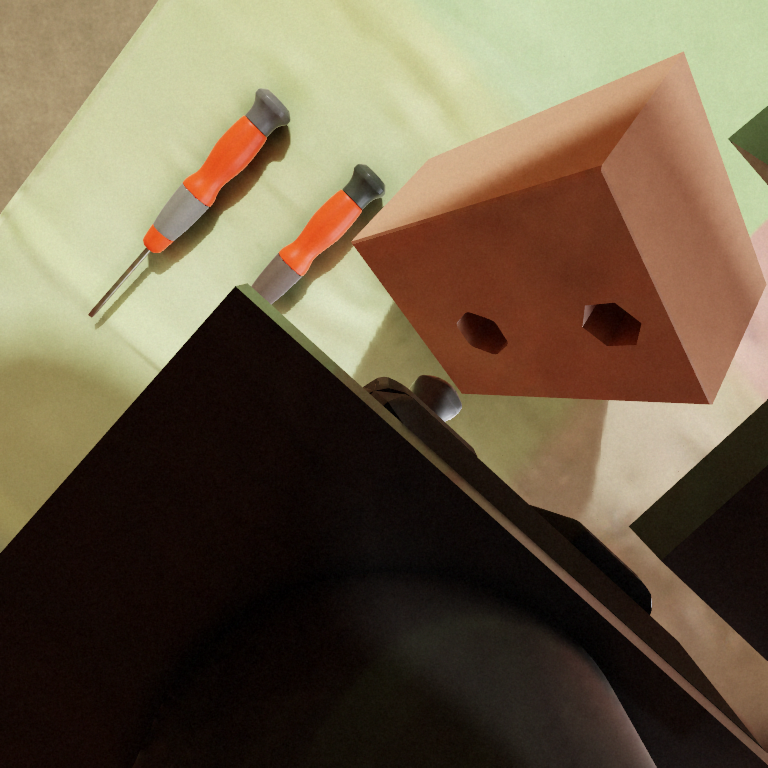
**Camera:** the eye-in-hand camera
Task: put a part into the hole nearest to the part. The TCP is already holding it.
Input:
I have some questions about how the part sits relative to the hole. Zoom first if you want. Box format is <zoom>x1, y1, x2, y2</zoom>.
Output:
<zoom>380, 250, 570, 440</zoom>
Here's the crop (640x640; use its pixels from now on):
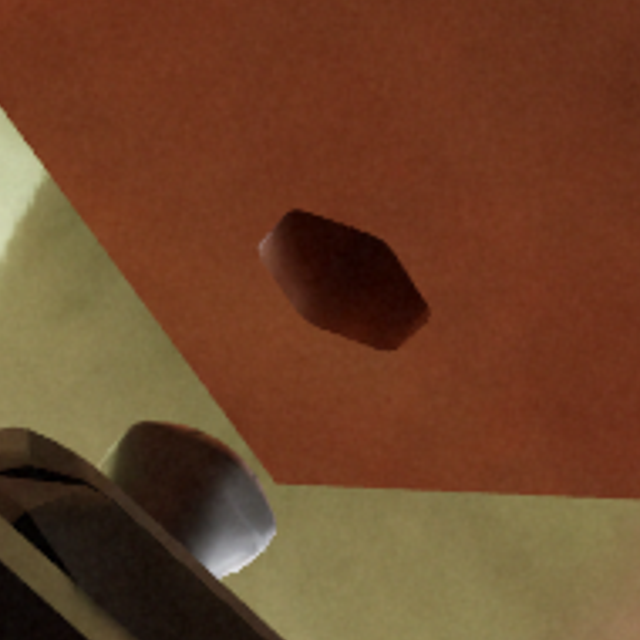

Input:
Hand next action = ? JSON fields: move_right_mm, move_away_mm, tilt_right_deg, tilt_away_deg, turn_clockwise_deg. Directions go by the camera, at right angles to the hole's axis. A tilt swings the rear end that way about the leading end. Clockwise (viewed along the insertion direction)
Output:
{"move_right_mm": 0.1, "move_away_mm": 5.5, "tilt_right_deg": 0, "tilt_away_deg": 0, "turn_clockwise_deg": 0}
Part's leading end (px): (207, 467)
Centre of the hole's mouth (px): (342, 282)
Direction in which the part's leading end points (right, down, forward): [0.55, -0.72, 0.42]
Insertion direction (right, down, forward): [0.56, -0.72, 0.41]
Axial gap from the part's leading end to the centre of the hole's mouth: 28.1 mm
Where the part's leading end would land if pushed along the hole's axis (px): (360, 255)
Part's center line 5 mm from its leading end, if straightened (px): (178, 507)
